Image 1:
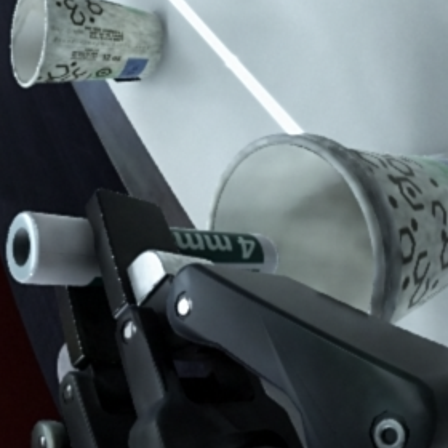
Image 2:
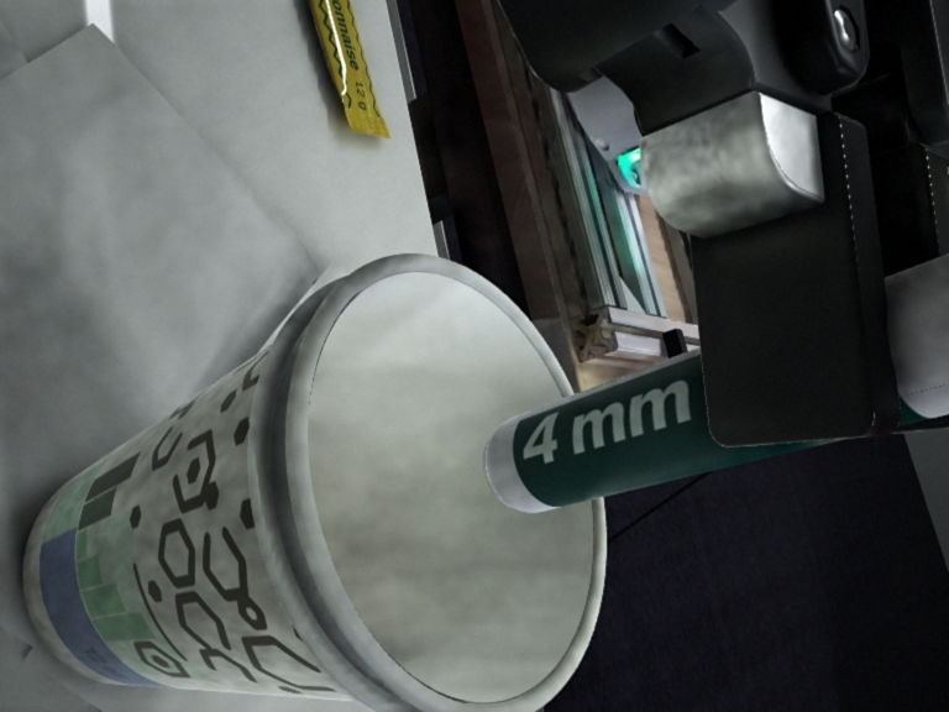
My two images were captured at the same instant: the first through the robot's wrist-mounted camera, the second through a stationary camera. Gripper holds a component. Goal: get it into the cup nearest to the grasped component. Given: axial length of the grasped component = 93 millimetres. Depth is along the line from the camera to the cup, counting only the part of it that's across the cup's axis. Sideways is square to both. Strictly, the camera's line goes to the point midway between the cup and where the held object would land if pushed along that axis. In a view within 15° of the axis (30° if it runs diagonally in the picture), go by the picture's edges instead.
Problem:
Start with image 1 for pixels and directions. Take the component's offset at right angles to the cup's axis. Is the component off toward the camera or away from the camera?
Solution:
away from the camera
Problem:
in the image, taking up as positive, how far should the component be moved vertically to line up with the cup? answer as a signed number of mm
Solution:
-0.6 mm
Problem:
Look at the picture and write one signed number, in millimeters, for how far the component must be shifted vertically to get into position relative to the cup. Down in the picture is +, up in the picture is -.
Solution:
+0.6 mm
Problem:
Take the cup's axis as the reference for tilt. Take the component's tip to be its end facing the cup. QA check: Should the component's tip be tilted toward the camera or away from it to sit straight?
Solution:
The tip should be tilted 10.5° toward the camera.
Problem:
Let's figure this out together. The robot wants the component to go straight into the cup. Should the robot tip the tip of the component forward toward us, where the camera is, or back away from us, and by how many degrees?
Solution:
Forward toward us, 10.5 degrees.
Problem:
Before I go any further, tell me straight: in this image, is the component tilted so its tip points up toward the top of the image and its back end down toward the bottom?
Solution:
No
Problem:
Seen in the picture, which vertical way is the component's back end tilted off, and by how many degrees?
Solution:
Up, 7.5°
